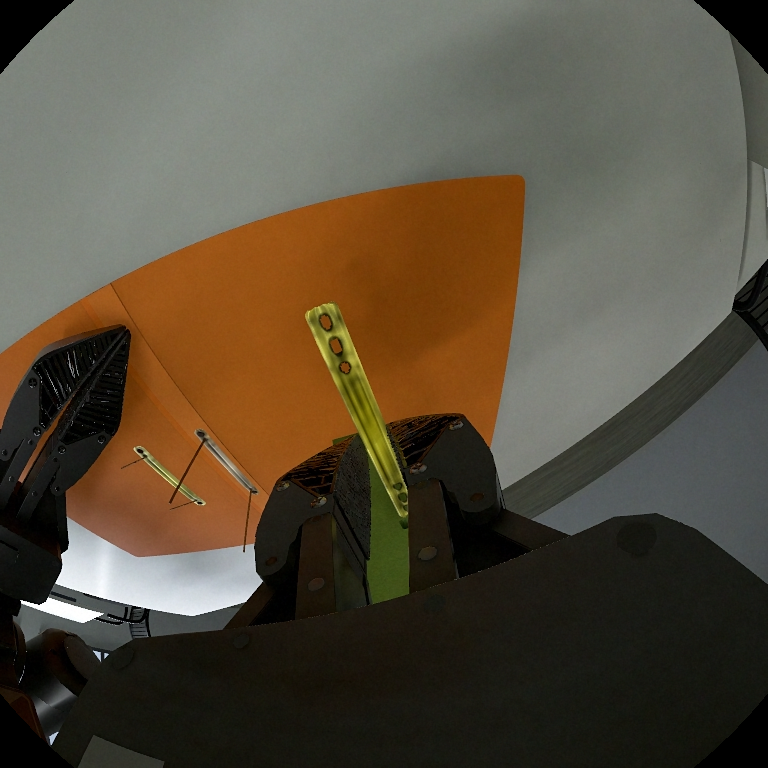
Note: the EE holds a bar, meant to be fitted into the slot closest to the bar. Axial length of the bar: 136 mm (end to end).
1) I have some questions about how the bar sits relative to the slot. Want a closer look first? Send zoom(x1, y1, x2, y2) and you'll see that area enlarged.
zoom(360, 460, 460, 560)
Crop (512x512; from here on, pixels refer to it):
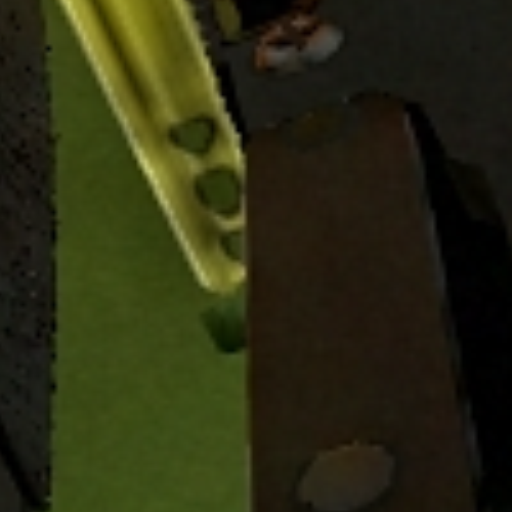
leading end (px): x=259, y=278
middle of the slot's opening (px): x=277, y=313
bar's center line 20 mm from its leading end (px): x=215, y=181
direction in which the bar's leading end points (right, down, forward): [0.30, 0.80, 0.52]
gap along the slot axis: 7.4 mm
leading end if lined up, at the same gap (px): x=272, y=293
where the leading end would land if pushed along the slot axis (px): x=265, y=298
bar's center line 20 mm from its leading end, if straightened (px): x=243, y=216

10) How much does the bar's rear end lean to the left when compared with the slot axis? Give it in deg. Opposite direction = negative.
6

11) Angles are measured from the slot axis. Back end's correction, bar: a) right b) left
a

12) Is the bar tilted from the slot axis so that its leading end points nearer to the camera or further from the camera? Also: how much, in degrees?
15 deg nearer

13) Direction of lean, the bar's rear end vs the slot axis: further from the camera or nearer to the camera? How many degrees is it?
15 deg further

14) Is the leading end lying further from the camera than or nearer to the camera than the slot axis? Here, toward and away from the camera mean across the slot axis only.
further

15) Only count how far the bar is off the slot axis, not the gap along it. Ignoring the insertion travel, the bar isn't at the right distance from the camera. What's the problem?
It's too far from the camera.
